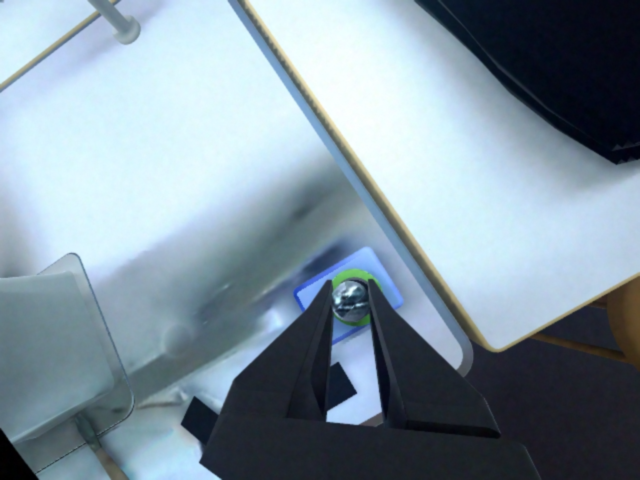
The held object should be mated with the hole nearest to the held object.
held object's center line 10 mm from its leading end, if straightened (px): (350, 302)
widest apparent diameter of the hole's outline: 37 px
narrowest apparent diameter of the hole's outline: 35 px
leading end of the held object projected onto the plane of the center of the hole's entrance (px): (350, 296)
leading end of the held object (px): (350, 299)

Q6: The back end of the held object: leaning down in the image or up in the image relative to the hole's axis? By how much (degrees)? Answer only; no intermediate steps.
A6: up, 2.9°
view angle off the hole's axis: 9.8°
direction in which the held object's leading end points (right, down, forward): [0.16, 0.15, 0.98]
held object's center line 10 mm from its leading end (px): (350, 301)
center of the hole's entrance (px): (354, 297)
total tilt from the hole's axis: 3.4°
